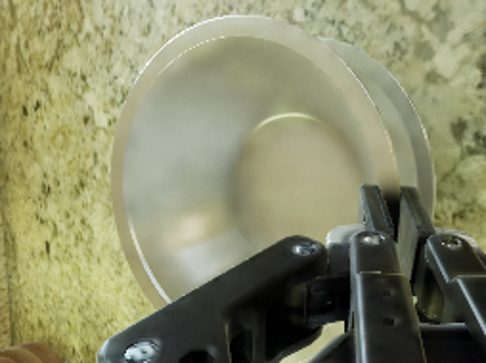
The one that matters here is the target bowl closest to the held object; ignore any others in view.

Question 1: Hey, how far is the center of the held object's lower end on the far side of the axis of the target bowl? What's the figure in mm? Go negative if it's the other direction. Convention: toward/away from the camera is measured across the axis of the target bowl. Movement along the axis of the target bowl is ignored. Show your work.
Leading end at (295, 190), target bowl at (302, 185)
Gap along the axis ≈ 6.1 mm
Pushed straight in, it lands at (303, 188)
Its miss has a component of 0.2 px toward the camera
Scale that way ≈ 1.54 px/mm
Offset = 0.2 / 1.54 = 0.1 mm
Answer: -0.1

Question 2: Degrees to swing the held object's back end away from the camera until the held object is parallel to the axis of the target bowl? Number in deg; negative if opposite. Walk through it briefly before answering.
If it were straight, the held object would be seen about 41° from end-on
It's seen about 32° from end-on
Its back end leans 41 - 32 = 9° toward the camera, so its leading end points away from the camera
Answer: 9

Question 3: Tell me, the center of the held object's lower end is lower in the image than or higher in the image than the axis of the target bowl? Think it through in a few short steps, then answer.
Leading end at (295, 190), target bowl at (302, 185)
Gap along the axis ≈ 6.1 mm
Pushed straight in, it lands at (303, 188)
Its miss has a component of 3.3 px down in the image
Scale that way ≈ 2.01 px/mm
Offset = 3.3 / 2.01 = 1.6 mm
Answer: lower

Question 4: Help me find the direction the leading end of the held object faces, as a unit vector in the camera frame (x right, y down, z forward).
[0.44, -0.13, 0.89]

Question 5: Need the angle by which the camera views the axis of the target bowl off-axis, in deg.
40°

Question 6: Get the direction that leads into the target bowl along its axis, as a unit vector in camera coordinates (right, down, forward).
[0.58, -0.15, 0.80]

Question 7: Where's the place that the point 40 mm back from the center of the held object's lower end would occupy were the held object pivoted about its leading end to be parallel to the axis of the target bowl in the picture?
(233, 200)

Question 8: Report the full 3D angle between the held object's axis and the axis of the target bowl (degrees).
9°
